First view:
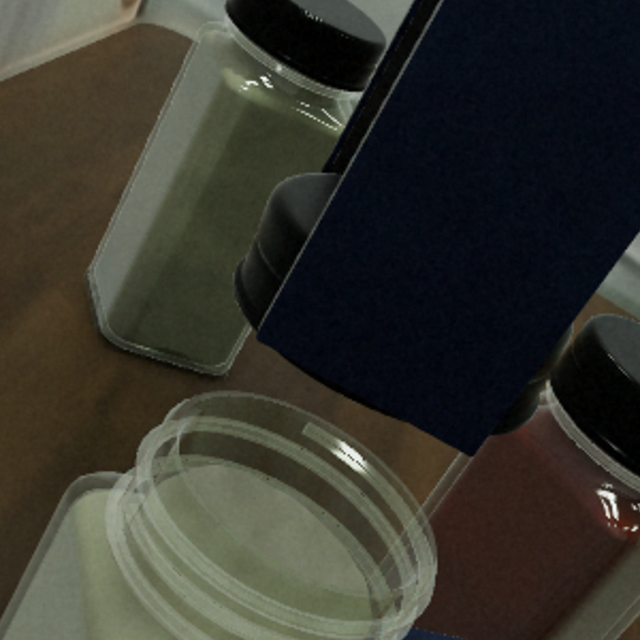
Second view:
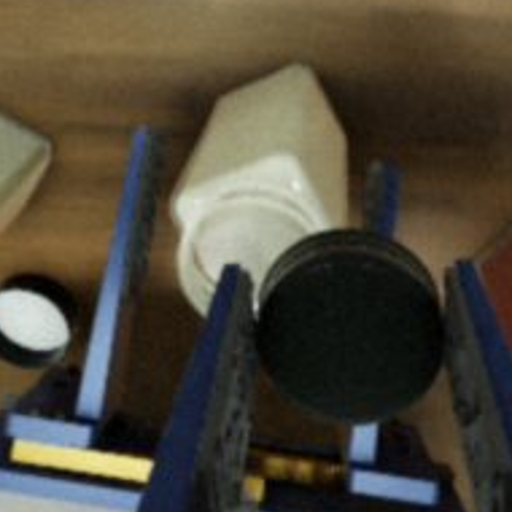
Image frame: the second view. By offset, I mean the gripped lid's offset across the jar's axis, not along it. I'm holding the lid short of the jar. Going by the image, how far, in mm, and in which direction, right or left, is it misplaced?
24.1 mm, right
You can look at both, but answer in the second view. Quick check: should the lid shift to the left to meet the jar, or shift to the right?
It should shift to the left.
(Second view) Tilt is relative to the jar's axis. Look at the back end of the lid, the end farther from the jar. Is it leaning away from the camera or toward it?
Toward it
